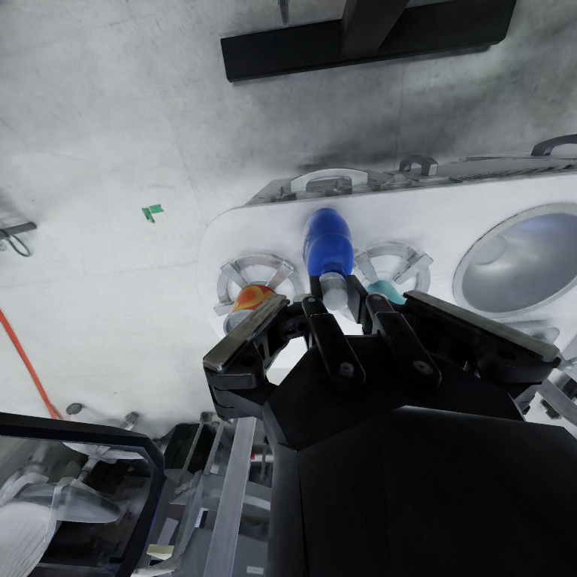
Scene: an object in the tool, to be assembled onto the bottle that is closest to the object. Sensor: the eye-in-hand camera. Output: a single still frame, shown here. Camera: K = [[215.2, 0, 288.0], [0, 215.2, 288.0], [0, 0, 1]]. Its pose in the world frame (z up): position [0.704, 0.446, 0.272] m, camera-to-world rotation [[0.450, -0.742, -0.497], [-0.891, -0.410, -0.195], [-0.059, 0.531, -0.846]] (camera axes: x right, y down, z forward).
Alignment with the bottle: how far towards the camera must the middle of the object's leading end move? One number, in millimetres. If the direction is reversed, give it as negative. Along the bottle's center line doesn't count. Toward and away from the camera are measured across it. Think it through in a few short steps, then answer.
Leading end at [330, 285], bottle at [333, 278]
Gap along the axis ≈ 3.0 mm
Pushed straight on, it lands at [330, 283]
Its miss has a component of 4.8 px away from the camera
Scale that way ≈ 1.03 px/mm
Offset = 4.8 / 1.03 = 4.7 mm
Answer: 4.7

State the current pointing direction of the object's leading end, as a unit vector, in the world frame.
[-0.10, -0.02, -0.99]

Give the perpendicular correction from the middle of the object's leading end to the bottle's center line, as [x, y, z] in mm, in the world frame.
[5.9, 0.5, 0.0]

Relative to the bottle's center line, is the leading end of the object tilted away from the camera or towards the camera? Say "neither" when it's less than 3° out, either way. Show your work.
Leading end at [330, 285]
20 mm back along its center line: [334, 297]
If it were straight, that would be at [333, 299]
The difference has a component of 1.9 px towards the camera
At about 1.1 px/mm, that's 1.9 / 1.1 = 1.7 mm
Its back end leans asin(1.7 / 20) = 5° that way, so its leading end points away from the camera
Answer: away

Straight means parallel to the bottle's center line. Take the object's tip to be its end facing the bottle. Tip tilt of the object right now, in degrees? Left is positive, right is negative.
+3°

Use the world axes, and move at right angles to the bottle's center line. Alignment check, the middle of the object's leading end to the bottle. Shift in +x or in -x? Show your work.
Move right ≈ 3.7 mm, along [0.69, -0.73, 0.00]
Move away from the camera ≈ -4.6 mm, along [-0.73, -0.69, 0.00]
x: 3.7 × 0.69 + -4.6 × -0.73 = 5.9 mm
Answer: +x

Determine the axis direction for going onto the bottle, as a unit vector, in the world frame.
[0.00, 0.00, -1.00]
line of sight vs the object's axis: 27°
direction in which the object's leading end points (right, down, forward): [0.03, -0.44, 0.90]
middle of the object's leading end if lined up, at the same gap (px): [334, 280]
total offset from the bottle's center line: 5.9 mm
